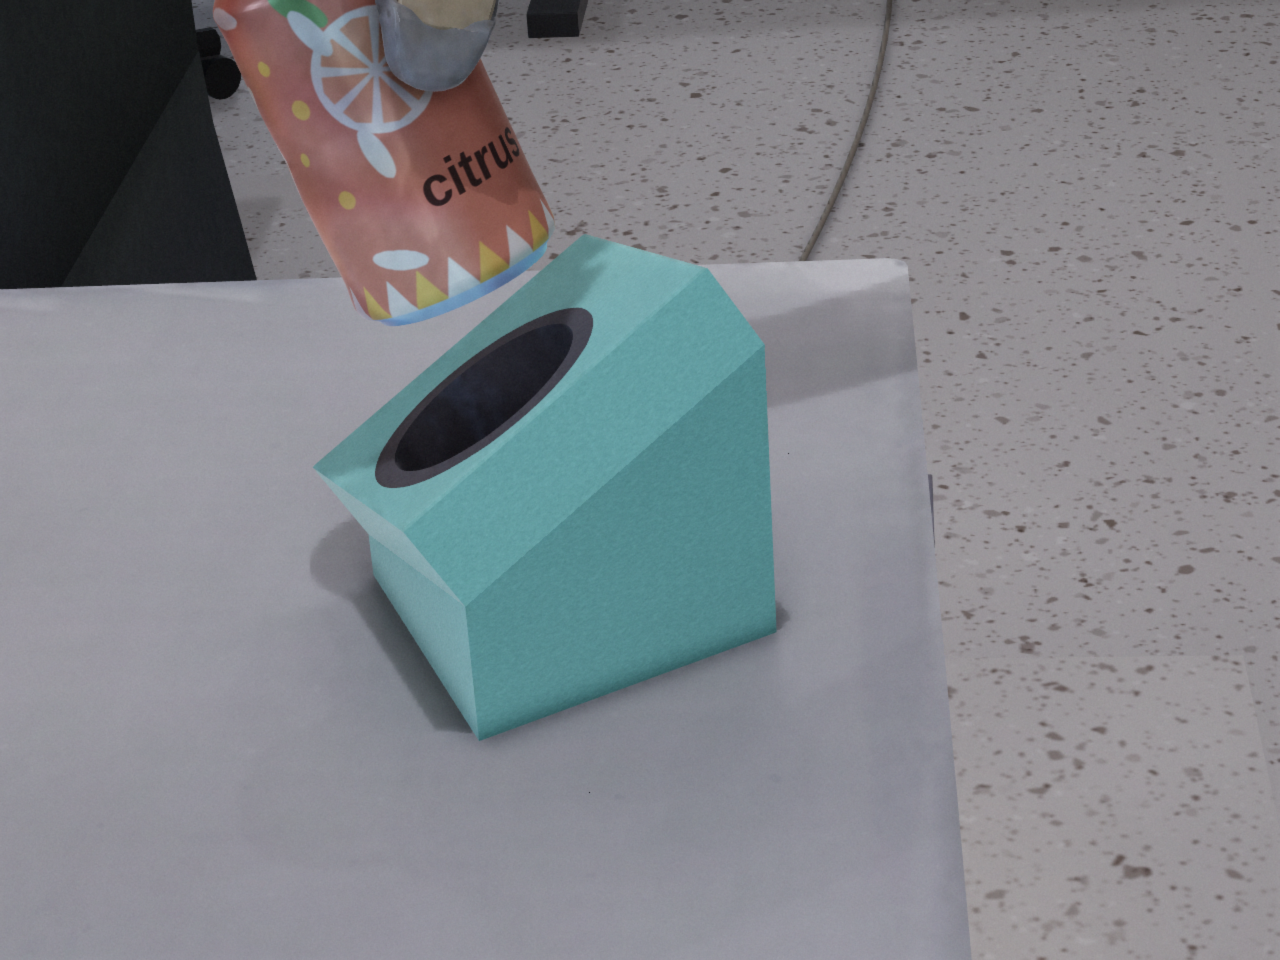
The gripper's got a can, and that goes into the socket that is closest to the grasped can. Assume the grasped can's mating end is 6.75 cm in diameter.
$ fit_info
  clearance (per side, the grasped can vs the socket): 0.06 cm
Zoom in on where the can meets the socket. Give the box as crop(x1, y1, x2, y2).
crop(90, 0, 790, 700)
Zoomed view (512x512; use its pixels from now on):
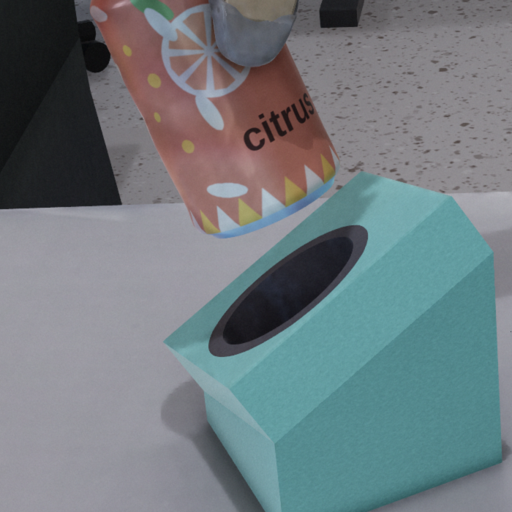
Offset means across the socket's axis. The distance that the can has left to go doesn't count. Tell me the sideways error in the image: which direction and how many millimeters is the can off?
Right, 16.9 mm
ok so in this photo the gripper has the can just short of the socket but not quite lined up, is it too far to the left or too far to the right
too far to the right
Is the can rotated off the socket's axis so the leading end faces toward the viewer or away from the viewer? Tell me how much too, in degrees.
toward, 2°
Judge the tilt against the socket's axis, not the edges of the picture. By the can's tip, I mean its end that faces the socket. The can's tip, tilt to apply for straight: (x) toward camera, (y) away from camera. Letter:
y
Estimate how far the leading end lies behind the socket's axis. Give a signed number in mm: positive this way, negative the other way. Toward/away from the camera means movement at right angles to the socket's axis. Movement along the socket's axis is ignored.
+6.9
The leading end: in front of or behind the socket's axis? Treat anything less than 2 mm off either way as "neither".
behind
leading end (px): [274, 209]
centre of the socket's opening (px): [287, 290]
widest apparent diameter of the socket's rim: 162 px
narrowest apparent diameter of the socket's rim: 47 px
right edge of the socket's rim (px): [351, 239]
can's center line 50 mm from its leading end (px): [224, 102]
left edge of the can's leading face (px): [214, 238]
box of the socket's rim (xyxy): [223, 236, 353, 344]
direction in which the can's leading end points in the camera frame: [0.40, 0.86, 0.31]
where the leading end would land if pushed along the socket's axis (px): [315, 261]
